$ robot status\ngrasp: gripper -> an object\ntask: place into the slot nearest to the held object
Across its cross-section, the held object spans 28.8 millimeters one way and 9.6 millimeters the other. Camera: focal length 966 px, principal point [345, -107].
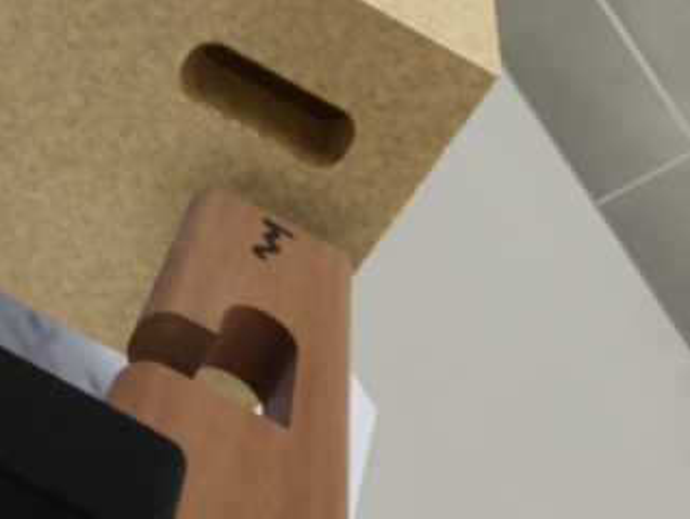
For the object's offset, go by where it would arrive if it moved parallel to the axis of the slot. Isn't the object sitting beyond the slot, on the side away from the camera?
Yes
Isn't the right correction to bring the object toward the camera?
Yes
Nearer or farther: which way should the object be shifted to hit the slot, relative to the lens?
Nearer
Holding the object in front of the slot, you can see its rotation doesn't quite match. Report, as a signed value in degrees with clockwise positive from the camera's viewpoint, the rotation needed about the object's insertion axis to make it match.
+2 degrees
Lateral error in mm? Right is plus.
6.6 mm
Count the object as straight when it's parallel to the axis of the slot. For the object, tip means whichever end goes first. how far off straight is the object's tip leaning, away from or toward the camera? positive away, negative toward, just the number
+15°
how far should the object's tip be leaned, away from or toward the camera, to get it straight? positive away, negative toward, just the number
-15°
